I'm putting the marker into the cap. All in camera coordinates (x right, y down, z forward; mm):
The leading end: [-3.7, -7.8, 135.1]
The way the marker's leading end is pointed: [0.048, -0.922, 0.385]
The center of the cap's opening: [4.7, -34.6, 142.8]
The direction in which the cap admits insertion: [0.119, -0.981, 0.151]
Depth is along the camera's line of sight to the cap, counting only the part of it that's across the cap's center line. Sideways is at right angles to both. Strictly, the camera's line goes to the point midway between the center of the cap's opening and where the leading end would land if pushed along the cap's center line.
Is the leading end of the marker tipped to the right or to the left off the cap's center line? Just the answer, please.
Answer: Left
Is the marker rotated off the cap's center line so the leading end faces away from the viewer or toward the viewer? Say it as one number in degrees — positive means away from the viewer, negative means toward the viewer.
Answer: 14
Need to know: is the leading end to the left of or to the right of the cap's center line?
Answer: Left
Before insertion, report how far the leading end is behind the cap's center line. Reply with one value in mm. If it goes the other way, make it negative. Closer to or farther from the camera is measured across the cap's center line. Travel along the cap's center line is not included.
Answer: -3.3
